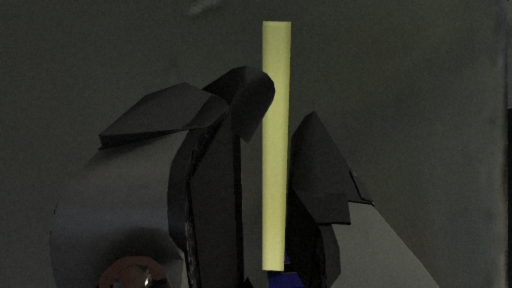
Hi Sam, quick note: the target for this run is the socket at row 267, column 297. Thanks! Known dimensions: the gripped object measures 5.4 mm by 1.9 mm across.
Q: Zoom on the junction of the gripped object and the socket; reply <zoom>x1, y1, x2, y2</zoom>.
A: <zoom>190, 98, 380, 288</zoom>
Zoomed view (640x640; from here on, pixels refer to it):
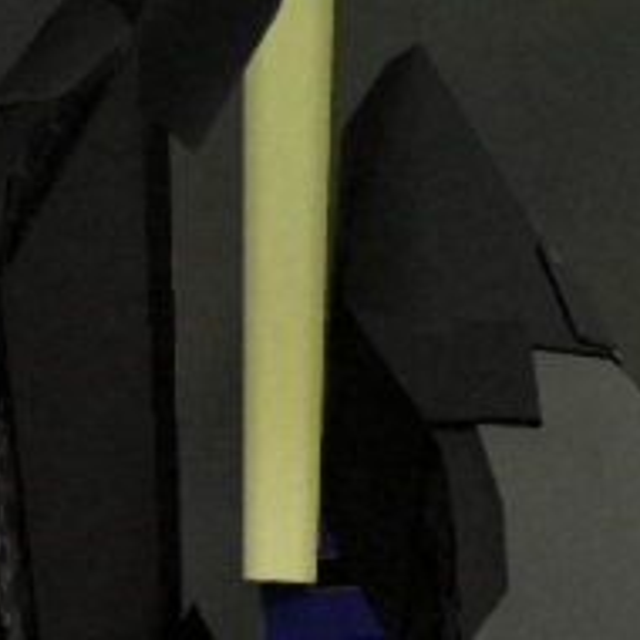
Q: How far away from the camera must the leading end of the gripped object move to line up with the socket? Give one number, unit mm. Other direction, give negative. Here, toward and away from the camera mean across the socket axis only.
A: 1.4
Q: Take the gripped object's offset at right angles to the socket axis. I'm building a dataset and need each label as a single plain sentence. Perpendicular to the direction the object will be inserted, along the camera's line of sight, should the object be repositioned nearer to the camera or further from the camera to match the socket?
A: It should be repositioned further from the camera.
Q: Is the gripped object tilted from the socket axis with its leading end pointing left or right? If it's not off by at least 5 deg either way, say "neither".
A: neither
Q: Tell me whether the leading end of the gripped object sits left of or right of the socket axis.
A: left
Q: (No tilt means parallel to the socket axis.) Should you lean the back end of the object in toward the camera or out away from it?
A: away
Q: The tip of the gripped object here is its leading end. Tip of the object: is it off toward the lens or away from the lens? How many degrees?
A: Away from the lens, 13°
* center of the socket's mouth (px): (362, 570)
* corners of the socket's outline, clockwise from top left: (311, 558), (409, 552), (415, 582), (314, 589)
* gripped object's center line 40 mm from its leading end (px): (287, 134)
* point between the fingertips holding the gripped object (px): (287, 144)
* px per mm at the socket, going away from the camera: 7.4
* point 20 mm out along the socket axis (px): (355, 336)
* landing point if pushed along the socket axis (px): (281, 584)
